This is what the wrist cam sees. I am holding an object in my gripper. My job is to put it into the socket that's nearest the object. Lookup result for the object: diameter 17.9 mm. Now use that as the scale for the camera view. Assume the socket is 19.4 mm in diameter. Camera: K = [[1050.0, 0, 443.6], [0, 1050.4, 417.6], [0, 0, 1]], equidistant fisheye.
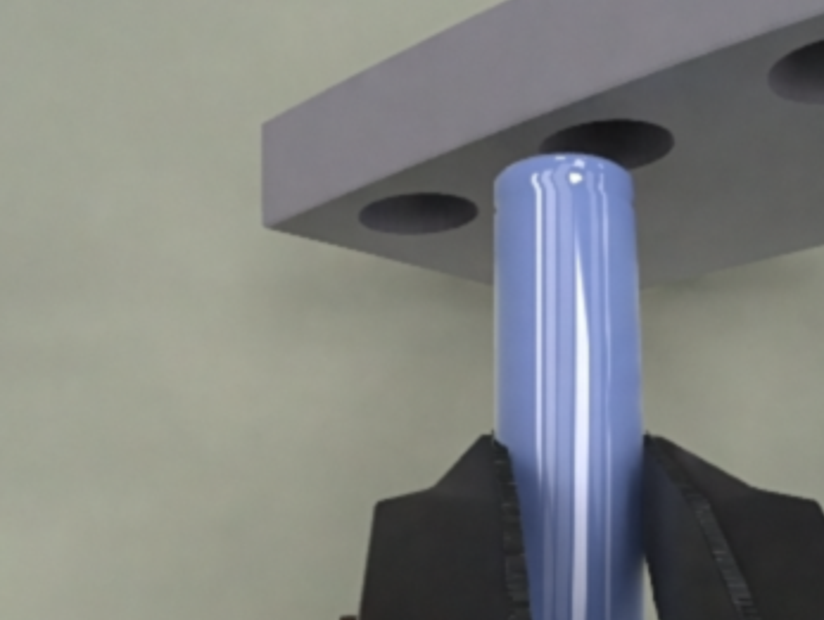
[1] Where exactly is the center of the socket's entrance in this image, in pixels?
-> (605, 148)

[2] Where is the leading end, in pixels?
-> (563, 177)

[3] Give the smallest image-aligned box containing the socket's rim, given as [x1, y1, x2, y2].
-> [536, 119, 674, 173]

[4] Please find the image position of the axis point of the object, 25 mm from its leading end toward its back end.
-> (568, 367)

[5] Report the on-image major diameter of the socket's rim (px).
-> 138

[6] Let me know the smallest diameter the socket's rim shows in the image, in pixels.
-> 53

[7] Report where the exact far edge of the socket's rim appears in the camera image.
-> (607, 173)

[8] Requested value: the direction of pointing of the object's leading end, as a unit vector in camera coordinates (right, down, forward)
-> [0.01, -0.99, 0.15]

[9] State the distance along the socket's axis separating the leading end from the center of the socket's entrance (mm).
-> 7.9

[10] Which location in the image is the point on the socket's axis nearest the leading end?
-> (611, 200)

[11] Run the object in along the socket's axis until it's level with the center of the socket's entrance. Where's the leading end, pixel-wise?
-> (557, 122)

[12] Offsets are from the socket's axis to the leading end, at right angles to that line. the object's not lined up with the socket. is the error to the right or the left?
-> to the left

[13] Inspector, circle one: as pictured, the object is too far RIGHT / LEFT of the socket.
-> Left

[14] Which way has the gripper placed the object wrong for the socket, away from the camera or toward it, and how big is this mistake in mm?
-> Toward the camera, 10.5 mm.

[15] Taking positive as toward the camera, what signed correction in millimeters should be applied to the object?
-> -10.5 mm

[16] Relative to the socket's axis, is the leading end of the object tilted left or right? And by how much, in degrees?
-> 3.5° right

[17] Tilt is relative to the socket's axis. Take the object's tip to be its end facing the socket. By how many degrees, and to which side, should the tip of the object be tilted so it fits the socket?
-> 3.5° to the left
